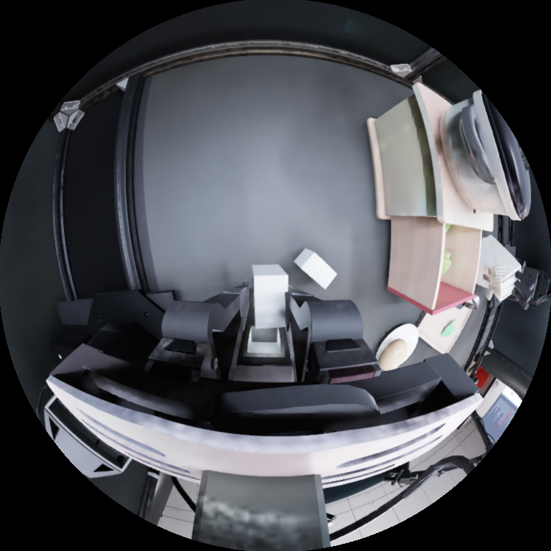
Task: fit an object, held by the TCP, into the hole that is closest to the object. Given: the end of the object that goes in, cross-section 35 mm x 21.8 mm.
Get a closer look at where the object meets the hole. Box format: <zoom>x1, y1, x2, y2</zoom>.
<zoom>200, 210, 360, 370</zoom>
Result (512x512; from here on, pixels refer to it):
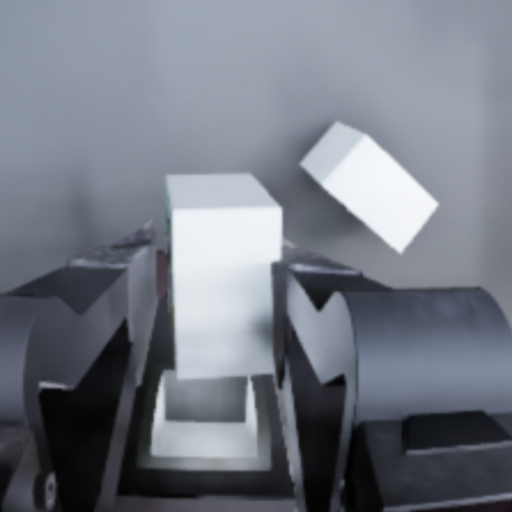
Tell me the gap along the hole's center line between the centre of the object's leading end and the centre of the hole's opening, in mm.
14.6 mm
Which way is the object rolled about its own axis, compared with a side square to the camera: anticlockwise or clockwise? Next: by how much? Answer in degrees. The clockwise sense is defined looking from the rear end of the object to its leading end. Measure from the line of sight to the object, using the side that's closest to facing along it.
anticlockwise, 7°
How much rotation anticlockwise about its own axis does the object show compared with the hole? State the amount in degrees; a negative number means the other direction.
7
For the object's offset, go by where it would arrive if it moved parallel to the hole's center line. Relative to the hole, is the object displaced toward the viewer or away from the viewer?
Away from the viewer
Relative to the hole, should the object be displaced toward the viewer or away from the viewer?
Toward the viewer
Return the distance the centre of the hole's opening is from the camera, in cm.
14.4 cm
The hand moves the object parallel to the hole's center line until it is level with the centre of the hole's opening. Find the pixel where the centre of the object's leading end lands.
(215, 395)
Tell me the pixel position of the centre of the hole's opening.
(205, 409)
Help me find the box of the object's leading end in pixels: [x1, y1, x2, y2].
[168, 309, 276, 382]
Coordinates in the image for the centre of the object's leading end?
(216, 342)
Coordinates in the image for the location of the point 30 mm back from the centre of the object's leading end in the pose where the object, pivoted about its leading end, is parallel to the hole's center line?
(220, 217)
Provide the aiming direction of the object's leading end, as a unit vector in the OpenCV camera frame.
[-0.01, 0.97, 0.25]
